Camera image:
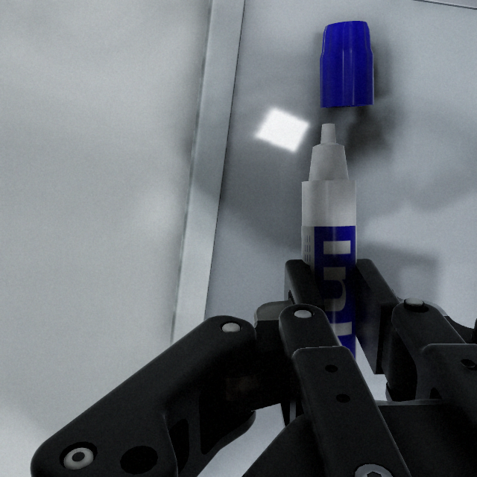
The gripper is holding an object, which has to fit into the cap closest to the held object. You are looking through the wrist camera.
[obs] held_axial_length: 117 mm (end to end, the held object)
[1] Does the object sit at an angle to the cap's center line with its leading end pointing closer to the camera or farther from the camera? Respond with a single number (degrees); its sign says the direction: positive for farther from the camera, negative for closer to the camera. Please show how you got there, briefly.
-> Leading end at (328, 124)
50 mm back along its center line: (328, 277)
If it were straight, that would be at (330, 272)
The difference has a component of 7.1 px closer to the camera
At about 0.86 px/mm, that's 7.1 / 0.86 = 8.3 mm
Its rear end leans asin(8.3 / 50) = 10° that way, so its leading end points farther from the camera
=> 10

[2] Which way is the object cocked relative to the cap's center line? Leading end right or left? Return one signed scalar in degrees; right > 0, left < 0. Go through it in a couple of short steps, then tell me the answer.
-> Leading end at (328, 124)
50 mm back along its center line: (328, 277)
If it were straight, that would be at (330, 272)
The difference has a component of 1.4 px left
At about 3.0 px/mm, that's 1.4 / 3.0 = 0.5 mm
Its rear end leans asin(0.5 / 50) = 1° that way, so its leading end points right
=> 1
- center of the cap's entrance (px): (346, 106)
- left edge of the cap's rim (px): (325, 107)
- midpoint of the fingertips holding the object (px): (325, 284)
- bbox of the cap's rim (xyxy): [325, 104, 368, 107]
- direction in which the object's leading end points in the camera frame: [-0.01, -1.00, -0.06]
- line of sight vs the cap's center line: 88°
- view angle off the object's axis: 81°
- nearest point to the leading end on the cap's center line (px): (346, 123)
